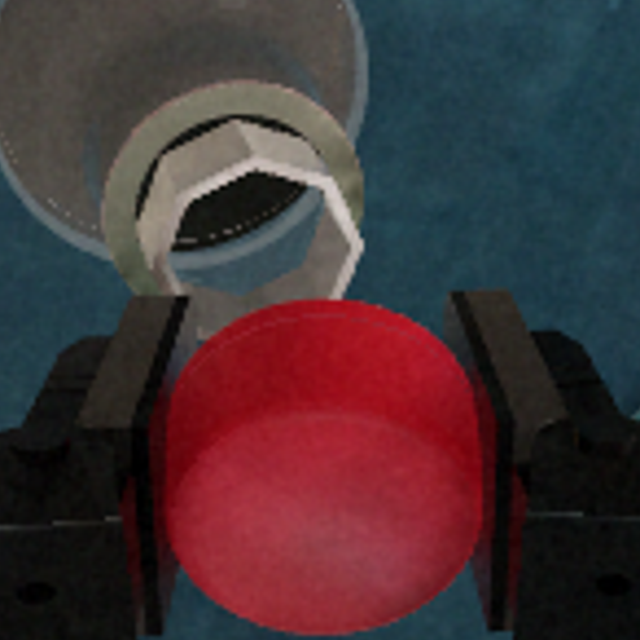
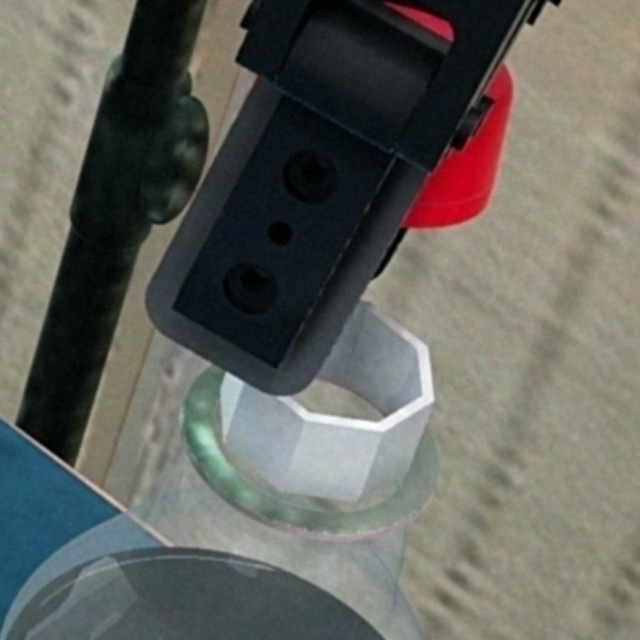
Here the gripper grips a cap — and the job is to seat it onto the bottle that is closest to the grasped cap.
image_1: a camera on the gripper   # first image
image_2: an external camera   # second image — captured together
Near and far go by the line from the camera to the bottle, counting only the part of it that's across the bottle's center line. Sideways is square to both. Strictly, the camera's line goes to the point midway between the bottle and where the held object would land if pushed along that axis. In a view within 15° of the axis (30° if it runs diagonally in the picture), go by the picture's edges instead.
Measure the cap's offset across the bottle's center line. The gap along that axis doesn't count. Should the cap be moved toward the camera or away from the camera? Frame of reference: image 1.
toward the camera

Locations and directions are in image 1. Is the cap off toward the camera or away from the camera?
away from the camera

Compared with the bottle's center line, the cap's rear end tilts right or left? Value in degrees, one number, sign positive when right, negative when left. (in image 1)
-14
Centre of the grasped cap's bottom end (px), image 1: [322, 426]
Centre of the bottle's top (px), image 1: [258, 258]
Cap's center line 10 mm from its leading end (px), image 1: [323, 492]
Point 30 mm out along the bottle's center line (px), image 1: [320, 390]
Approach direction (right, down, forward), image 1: [-0.24, -0.39, 0.89]
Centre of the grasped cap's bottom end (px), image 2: [362, 167]
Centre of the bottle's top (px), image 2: [338, 359]
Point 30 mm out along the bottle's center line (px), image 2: [402, 176]
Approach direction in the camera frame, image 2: [-0.23, 0.73, 0.65]
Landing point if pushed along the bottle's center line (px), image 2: [302, 346]
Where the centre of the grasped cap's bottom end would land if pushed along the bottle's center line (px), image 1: [261, 294]
